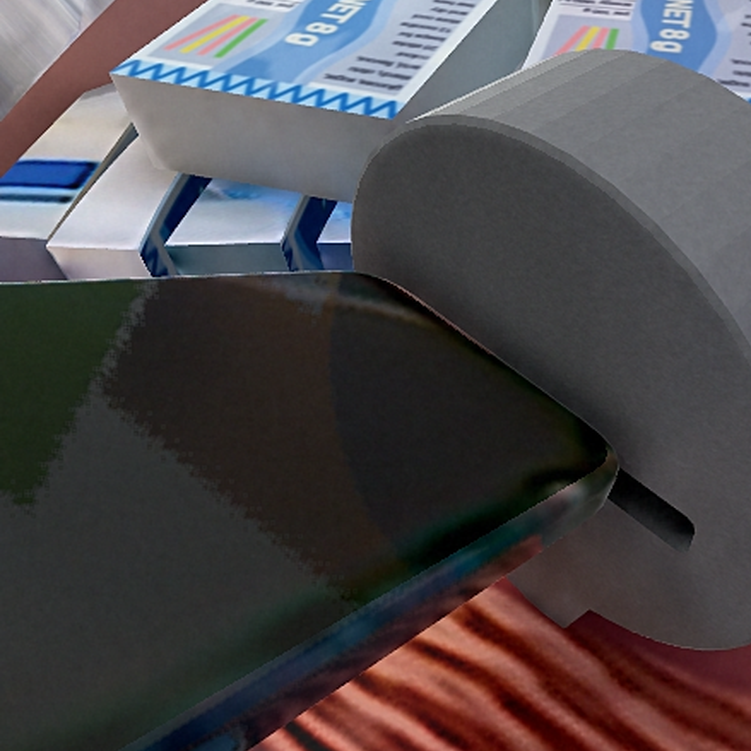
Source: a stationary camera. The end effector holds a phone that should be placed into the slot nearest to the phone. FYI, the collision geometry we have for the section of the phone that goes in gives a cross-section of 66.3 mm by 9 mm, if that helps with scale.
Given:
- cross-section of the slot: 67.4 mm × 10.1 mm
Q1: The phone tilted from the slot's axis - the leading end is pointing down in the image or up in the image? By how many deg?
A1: 13° down
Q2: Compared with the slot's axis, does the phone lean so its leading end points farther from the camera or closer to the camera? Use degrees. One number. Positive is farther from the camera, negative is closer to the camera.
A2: 21
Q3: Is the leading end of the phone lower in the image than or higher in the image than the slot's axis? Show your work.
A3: Leading end at (491, 373), slot at (538, 427)
Gap along the axis ≈ 1.6 mm
Pushed straight in, it lands at (498, 369)
Its miss has a component of 70.8 px up in the image
Scale that way ≈ 5.75 px/mm
Offset = 70.8 / 5.75 = 12.3 mm
So: higher
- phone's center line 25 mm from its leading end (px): (378, 403)
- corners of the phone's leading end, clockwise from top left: (394, 276), (621, 442), (601, 484), (384, 318)
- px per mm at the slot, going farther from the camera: 2.7
